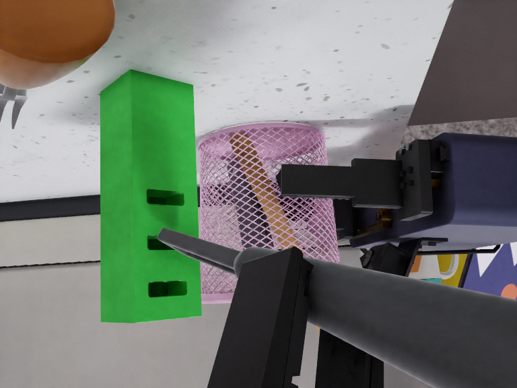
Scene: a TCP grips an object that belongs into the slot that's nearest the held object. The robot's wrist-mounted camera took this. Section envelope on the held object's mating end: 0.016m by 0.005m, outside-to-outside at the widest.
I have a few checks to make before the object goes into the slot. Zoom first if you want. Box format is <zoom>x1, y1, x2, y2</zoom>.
<zoom>100, 140, 270, 310</zoom>
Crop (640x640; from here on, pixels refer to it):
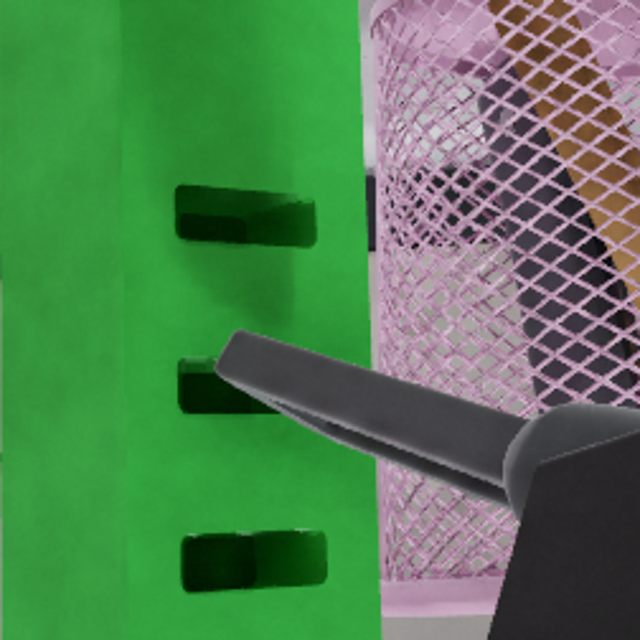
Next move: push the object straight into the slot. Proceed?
No. Tilt the object's rear end 13 deg up in the image and 10 deg away from the camera, pivoting on its leading end. Roll it 27 deg counterclockwise, as seen from its rear end. Then guide it straight in.
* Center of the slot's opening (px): (251, 385)
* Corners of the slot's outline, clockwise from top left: (177, 356), (320, 359), (322, 414), (178, 414)
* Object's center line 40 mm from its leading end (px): (474, 452)
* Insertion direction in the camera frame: [-0.65, 0.17, 0.74]
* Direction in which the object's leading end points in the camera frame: [-0.55, -0.07, 0.83]
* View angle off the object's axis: 25 deg
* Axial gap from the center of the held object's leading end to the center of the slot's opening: 4.9 mm
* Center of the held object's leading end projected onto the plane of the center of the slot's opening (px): (250, 386)
